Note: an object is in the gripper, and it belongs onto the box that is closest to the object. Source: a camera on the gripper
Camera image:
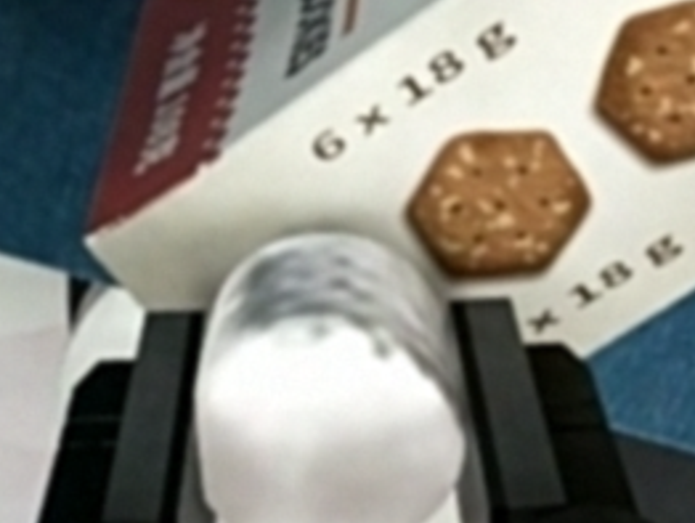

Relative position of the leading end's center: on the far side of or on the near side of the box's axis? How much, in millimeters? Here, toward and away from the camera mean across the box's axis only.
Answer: 6 mm to the far side
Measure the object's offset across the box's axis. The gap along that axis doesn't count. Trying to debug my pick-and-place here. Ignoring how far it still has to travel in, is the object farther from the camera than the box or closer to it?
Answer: Farther
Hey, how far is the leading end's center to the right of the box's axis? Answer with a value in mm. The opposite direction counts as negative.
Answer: -14
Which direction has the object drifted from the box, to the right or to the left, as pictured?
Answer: It has drifted to the left.
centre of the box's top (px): (448, 242)
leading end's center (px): (327, 327)
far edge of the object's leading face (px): (333, 419)
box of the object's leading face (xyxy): [213, 229, 442, 419]
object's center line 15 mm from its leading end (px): (323, 413)
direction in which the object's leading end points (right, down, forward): [0.06, -0.43, 0.90]
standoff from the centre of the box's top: 7 mm
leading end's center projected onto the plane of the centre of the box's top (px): (327, 293)
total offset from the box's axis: 15 mm
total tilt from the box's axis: 1°
